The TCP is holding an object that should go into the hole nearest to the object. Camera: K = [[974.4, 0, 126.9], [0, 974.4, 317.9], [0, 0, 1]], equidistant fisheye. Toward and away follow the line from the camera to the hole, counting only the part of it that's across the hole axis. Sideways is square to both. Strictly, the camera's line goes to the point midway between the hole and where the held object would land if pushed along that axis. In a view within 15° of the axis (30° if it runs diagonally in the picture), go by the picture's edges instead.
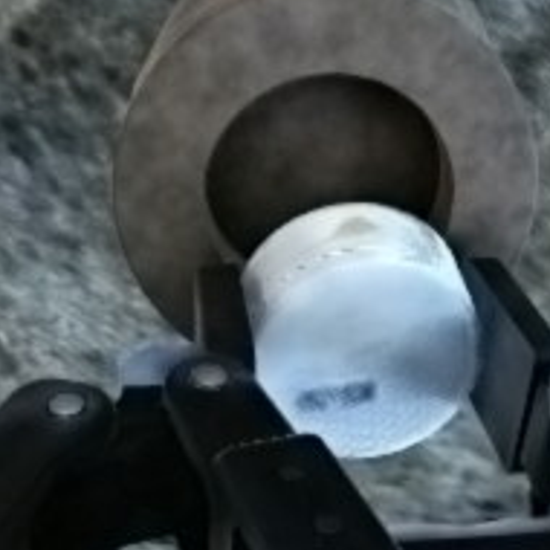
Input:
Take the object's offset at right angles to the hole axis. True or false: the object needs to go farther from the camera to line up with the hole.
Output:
False
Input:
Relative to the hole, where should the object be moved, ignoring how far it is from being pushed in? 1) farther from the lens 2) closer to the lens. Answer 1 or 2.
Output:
2
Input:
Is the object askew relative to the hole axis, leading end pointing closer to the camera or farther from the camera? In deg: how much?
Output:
closer, 6 degrees
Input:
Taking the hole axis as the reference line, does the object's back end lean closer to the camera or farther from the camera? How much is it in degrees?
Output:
farther, 6 degrees
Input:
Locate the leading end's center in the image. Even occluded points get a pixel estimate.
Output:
(348, 305)
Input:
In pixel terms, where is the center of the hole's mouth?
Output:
(330, 197)
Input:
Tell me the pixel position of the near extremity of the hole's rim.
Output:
(292, 79)
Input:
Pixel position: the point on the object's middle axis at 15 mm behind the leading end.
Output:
(362, 354)
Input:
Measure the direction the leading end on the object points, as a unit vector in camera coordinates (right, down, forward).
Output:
[0.03, -0.55, 0.84]
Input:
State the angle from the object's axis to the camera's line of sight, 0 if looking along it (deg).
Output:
34 degrees
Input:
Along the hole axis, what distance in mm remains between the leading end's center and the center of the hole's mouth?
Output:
2.6 mm
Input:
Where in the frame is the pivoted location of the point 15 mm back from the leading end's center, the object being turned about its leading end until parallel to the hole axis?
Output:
(360, 346)
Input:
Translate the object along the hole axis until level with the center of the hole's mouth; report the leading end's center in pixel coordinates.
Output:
(346, 299)
